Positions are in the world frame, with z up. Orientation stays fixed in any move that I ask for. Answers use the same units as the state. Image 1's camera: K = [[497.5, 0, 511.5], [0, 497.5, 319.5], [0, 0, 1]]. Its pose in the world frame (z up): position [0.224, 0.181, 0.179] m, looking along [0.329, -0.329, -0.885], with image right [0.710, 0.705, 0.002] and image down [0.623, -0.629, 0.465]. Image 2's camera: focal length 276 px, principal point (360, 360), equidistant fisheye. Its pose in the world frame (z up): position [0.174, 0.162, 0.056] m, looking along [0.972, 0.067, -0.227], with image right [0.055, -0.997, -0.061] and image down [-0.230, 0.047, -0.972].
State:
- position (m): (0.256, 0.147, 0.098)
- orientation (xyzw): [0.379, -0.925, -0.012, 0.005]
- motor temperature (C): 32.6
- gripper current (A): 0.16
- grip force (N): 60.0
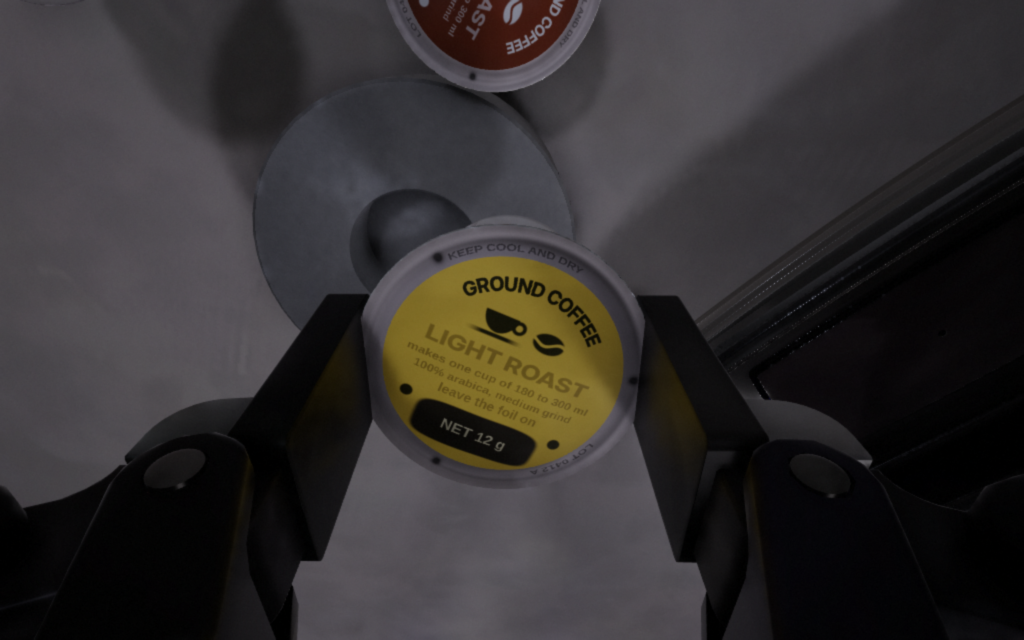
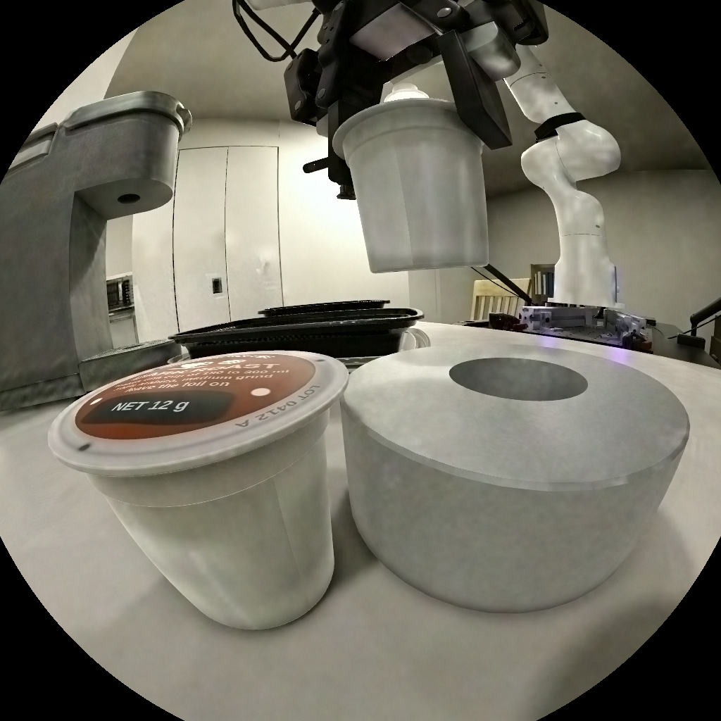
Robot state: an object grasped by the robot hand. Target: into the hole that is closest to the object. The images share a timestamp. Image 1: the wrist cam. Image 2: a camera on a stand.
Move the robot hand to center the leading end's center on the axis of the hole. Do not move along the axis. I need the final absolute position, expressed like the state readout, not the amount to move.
(0.238, 0.125, 0.098)
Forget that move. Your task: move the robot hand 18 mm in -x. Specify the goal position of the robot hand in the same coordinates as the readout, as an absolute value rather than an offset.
(0.238, 0.147, 0.098)
